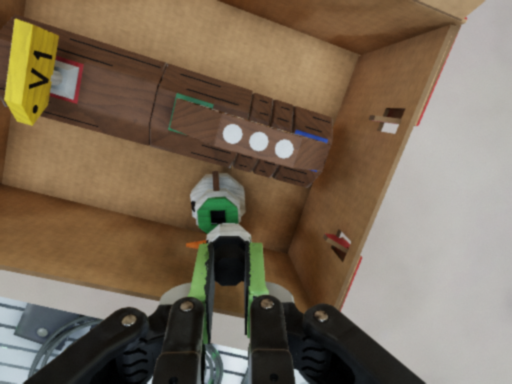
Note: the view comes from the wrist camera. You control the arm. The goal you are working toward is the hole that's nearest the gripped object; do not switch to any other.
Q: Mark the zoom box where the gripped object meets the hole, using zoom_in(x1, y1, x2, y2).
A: zoom_in(190, 170, 290, 270)
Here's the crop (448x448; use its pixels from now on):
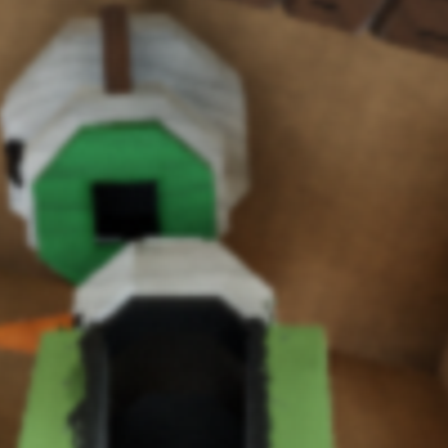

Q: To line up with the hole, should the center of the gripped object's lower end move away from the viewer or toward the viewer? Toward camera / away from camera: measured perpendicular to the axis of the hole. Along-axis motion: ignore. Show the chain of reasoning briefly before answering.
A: Leading end at [172, 254], hole at [125, 215]
Gap along the axis ≈ 6.5 mm
Pushed straight in, it lands at [171, 236]
Its miss has a component of 22.7 px away from the viewer
Scale that way ≈ 6.77 px/mm
Offset = 22.7 / 6.77 = 3.4 mm
Final answer: toward

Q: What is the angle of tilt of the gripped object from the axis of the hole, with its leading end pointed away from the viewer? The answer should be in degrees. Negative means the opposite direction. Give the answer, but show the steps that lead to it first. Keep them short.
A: Leading end at [172, 254]
30 mm back along its center line: [174, 386]
If it were straight, that would be at [179, 349]
The difference has a component of 39.0 px away from the viewer
At about 7.92 px/mm, that's 39.0 / 7.92 = 4.9 mm
Its rear end leans asin(4.9 / 30) = 9° that way, so its leading end points toward the viewer
Final answer: -9

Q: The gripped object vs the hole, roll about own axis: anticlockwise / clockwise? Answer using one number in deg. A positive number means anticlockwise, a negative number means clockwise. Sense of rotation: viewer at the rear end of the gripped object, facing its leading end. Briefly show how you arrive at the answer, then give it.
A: Across its leading end, its midline runs from [147, 253] to [197, 254]
Matched to the hole, that would run from [147, 255] to [197, 252]
So it's rolled about 5° clockwise
Final answer: -5

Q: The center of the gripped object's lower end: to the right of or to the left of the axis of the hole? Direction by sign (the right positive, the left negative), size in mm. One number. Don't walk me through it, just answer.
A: 6.2

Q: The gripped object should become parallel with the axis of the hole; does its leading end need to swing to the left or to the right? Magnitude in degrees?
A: 1° left

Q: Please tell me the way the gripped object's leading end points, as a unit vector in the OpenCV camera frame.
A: [-0.08, -0.42, 0.91]

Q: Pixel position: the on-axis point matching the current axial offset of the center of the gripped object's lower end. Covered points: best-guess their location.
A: [125, 232]
